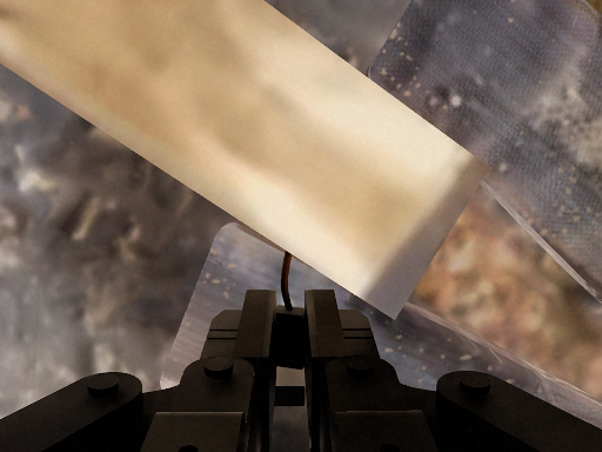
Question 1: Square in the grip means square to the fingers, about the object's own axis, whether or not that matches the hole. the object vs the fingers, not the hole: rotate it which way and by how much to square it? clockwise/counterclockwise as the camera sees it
counterclockwise, 18°
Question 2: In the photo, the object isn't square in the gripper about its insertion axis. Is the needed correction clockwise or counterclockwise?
Counterclockwise
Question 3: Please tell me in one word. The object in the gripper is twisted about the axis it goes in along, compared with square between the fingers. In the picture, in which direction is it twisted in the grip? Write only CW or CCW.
CW
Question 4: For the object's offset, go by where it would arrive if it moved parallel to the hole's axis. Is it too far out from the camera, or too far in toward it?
Too far out from the camera, 3 mm.
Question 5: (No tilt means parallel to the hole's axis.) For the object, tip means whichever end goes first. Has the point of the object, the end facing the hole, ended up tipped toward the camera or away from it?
Toward the camera
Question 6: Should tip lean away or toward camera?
away
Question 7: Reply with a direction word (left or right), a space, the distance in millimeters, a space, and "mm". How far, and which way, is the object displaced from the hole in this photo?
right 2 mm
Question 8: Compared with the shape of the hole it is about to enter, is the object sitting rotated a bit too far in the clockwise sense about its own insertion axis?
Yes
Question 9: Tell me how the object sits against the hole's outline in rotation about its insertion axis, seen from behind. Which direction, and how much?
Clockwise, 17 degrees
